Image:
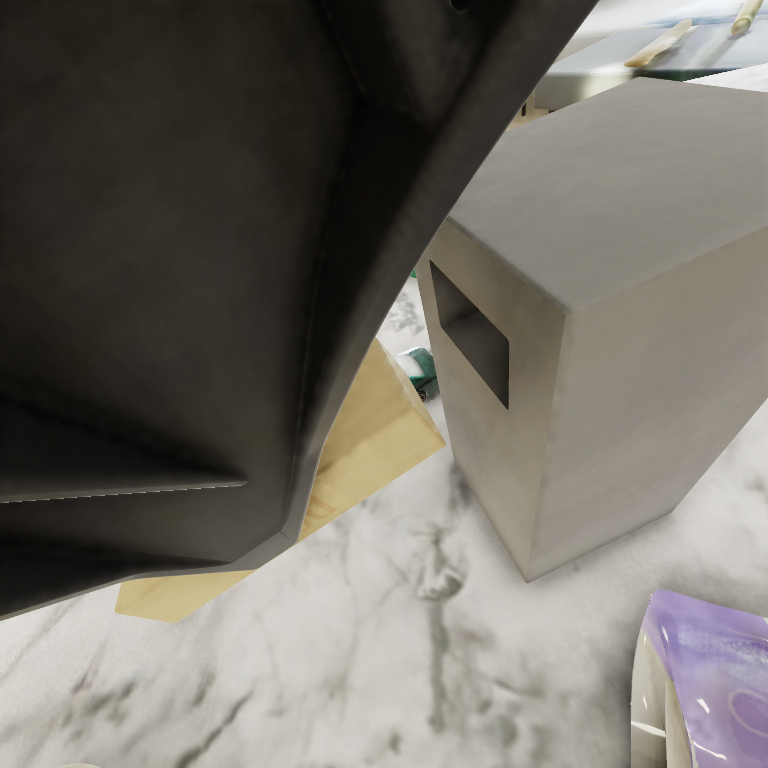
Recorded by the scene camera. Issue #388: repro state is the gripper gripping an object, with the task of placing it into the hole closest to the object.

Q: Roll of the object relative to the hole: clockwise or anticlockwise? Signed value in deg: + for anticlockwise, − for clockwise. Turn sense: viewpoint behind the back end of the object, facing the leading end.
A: 6
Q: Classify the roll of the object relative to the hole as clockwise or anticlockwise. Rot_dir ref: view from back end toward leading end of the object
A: anticlockwise
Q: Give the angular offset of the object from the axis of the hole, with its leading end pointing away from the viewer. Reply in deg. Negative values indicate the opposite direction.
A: -12
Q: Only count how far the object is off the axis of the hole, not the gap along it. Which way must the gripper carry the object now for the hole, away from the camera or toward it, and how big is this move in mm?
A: Toward the camera, 8.4 mm.
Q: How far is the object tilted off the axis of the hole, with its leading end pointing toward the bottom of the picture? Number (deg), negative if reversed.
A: -11
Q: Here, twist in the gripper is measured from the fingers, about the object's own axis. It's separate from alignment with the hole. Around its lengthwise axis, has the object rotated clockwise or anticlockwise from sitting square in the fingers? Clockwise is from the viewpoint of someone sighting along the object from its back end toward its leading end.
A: anticlockwise
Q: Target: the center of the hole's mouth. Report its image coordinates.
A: (467, 331)
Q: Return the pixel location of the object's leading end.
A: (409, 387)
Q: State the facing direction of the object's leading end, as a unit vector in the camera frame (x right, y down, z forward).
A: [0.81, -0.57, -0.15]
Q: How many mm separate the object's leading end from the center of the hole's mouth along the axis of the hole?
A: 13.3 mm
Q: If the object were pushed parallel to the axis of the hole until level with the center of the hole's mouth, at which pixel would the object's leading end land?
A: (466, 361)
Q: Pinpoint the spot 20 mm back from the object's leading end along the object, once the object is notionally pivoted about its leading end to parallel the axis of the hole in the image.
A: (321, 426)
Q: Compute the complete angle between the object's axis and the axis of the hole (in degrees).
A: 16 degrees
